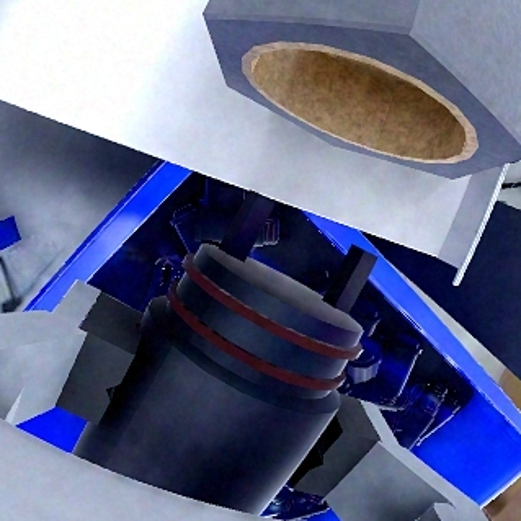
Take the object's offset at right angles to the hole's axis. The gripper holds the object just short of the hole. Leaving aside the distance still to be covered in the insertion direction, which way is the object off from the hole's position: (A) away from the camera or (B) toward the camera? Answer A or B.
A
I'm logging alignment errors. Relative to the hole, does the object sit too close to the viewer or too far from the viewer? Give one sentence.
It sits too far from the viewer.
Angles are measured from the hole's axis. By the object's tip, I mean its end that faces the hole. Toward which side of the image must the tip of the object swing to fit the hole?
Left
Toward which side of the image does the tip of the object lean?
Right
